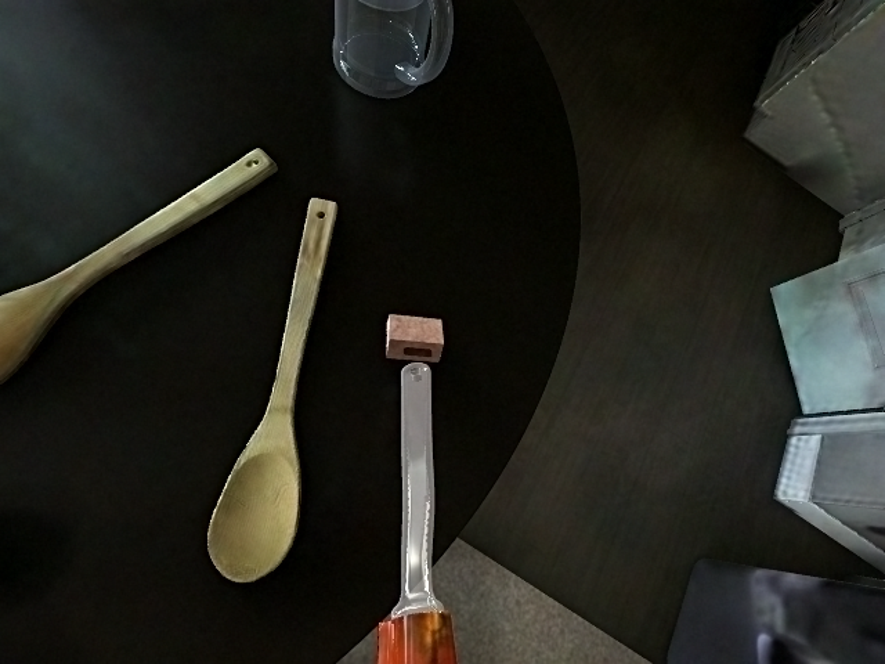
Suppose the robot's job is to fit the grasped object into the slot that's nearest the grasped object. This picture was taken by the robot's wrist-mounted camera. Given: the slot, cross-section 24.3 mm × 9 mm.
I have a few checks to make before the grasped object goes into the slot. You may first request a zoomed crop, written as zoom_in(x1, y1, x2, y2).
zoom_in(350, 320, 500, 470)
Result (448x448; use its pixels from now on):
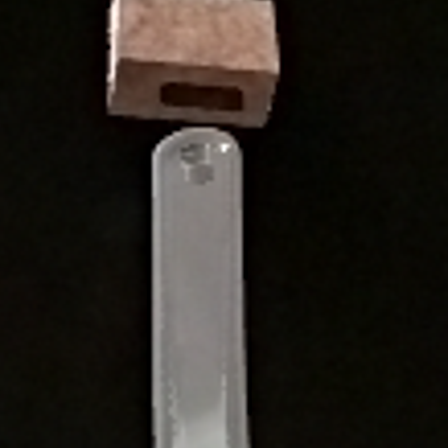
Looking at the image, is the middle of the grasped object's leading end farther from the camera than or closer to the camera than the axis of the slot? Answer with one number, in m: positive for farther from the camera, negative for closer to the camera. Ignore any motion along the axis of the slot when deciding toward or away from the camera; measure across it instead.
-0.0049
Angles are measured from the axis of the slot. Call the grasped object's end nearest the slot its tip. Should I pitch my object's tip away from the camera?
No.
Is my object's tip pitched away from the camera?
Yes.
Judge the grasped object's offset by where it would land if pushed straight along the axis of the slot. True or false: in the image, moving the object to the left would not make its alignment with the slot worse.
False
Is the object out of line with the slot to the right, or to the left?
left
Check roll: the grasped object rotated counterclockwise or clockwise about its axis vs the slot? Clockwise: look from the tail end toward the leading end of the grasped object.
counterclockwise
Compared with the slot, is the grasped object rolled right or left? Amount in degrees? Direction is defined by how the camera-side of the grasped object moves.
left, 16°
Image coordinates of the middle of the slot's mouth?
(203, 97)
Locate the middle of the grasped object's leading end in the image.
(196, 133)
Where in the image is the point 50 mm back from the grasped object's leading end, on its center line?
(200, 276)
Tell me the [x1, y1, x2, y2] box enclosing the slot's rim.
[158, 82, 248, 111]
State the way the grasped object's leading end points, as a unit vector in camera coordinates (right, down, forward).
[-0.07, -0.56, 0.83]
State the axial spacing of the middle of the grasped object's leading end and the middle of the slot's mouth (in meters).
0.0180 m
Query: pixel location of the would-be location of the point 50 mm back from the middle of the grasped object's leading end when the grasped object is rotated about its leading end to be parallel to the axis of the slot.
(201, 295)
